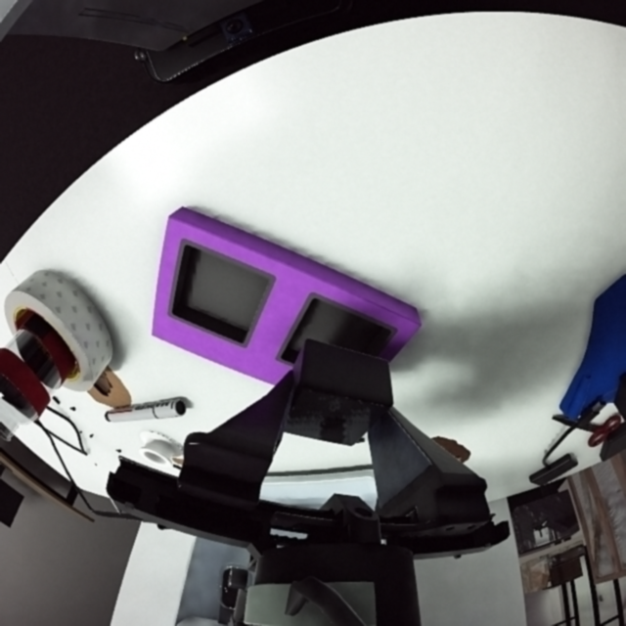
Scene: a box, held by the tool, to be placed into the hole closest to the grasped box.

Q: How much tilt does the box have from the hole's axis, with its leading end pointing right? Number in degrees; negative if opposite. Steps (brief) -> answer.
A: Leading end at [333, 375]
30 mm back along its center line: [331, 420]
If it were straight, that would be at [330, 418]
The difference has a component of 0.5 px right
At about 1.94 px/mm, that's 0.5 / 1.94 = 0.3 mm
Its tail end leans asin(0.3 / 30) = 1° that way, so its leading end points left
Final answer: -1
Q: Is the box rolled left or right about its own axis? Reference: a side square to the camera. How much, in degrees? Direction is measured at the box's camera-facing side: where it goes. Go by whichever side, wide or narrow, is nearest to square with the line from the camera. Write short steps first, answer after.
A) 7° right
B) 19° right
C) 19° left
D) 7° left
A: Across its leading end, its midline runs from [293, 365] to [370, 385]
Square to the camera, that would run from [291, 374] to [374, 376]
So it's rolled about 19° right
Final answer: B
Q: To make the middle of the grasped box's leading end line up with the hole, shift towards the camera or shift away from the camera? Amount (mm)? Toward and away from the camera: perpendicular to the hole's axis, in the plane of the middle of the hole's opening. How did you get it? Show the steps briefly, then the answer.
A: Leading end at [333, 375], hole at [333, 345]
Gap along the axis ≈ 17.0 mm
Pushed straight in, it lands at [334, 355]
Its miss has a component of 9.8 px away from the camera
Scale that way ≈ 1.2 px/mm
Offset = 9.8 / 1.2 = 8.2 mm
Final answer: 8.2 mm towards
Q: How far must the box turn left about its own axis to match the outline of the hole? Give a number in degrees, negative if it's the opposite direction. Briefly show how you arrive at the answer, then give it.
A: Across its leading end, its midline runs from [293, 365] to [370, 385]
Matched to the hole, that would run from [294, 362] to [368, 387]
So it's rolled about 6° left
Final answer: -6
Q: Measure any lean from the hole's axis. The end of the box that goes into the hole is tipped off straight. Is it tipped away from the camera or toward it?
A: toward
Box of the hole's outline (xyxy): [279, 297, 392, 384]
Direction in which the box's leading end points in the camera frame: [0.08, -0.64, 0.77]
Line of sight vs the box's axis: 51°
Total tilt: 4°
